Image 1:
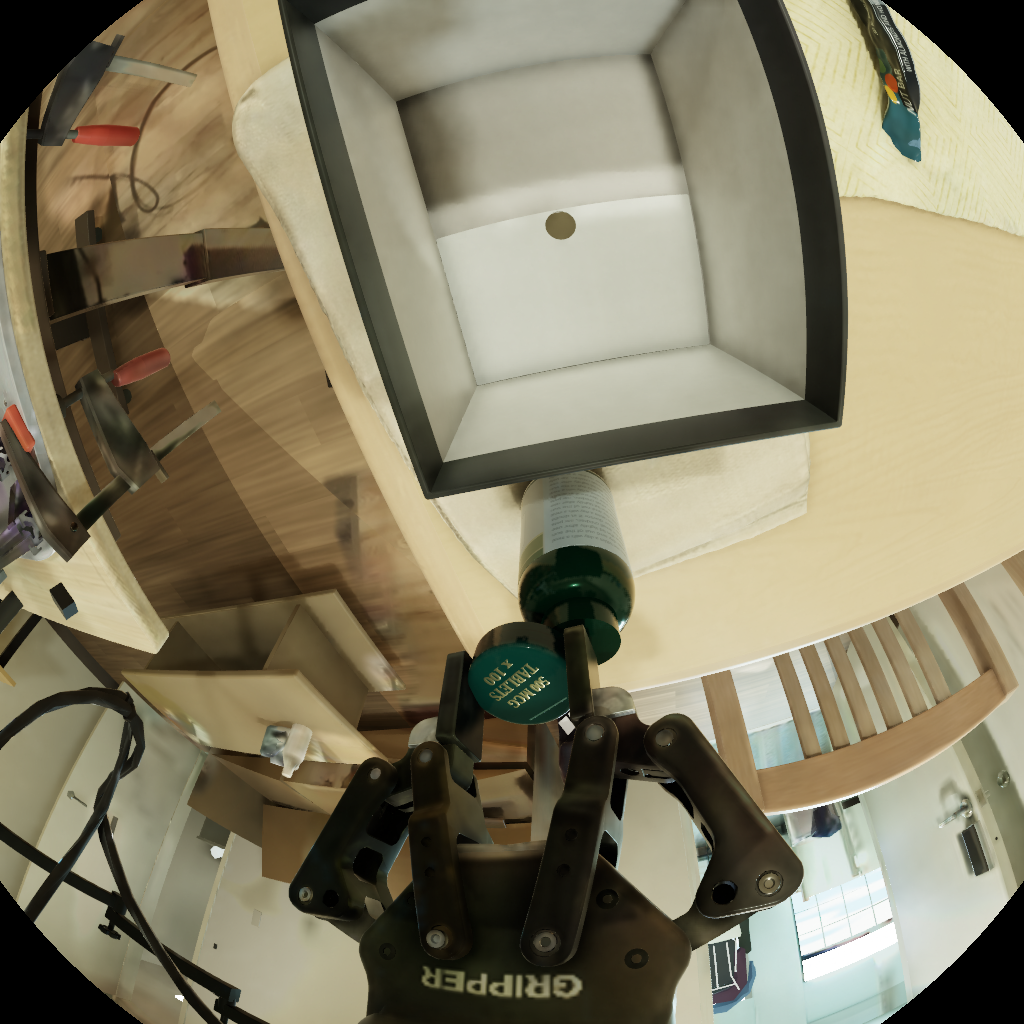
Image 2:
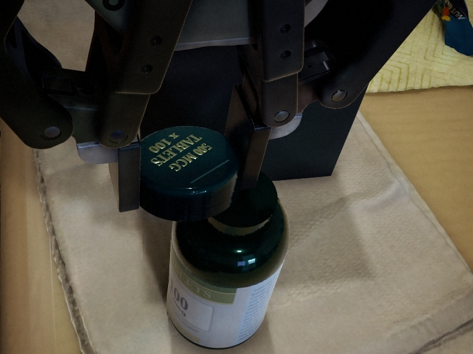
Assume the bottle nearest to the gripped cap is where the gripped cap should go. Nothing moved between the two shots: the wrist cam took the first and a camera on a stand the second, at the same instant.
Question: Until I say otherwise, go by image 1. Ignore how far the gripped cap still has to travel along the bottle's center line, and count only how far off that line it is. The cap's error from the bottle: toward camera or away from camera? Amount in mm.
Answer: Away from camera, 1.7 mm.
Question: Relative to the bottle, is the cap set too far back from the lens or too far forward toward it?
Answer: Too far back from the lens, 1.7 mm.
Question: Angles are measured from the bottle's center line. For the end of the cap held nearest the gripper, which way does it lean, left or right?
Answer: left
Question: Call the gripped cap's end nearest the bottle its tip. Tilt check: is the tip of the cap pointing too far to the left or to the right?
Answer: right
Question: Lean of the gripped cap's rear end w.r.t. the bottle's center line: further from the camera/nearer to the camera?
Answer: nearer
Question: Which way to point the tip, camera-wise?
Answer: Toward the camera.
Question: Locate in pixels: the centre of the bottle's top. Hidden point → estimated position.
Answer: [581, 645]
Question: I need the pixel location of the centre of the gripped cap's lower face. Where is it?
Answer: [527, 664]
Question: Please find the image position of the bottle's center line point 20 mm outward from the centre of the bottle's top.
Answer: [585, 688]
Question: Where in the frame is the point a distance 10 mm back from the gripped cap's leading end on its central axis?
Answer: [523, 681]
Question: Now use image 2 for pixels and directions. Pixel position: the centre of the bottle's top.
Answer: [239, 194]
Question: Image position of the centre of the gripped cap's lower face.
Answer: [186, 185]
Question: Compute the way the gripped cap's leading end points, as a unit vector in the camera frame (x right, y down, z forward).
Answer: [-0.03, 0.77, 0.64]
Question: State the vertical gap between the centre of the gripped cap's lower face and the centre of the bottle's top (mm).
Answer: 6.6 mm
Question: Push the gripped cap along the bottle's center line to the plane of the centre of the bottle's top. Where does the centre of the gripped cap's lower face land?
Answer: [185, 195]
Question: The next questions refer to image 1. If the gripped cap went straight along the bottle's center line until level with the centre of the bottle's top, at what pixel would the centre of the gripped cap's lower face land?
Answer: [527, 650]
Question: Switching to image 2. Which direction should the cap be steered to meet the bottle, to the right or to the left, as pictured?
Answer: It should be steered to the right.
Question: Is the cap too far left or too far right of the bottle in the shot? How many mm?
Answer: Left, 20.2 mm
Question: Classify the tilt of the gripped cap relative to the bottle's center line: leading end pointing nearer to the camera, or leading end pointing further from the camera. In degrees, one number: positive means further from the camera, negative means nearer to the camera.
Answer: -12
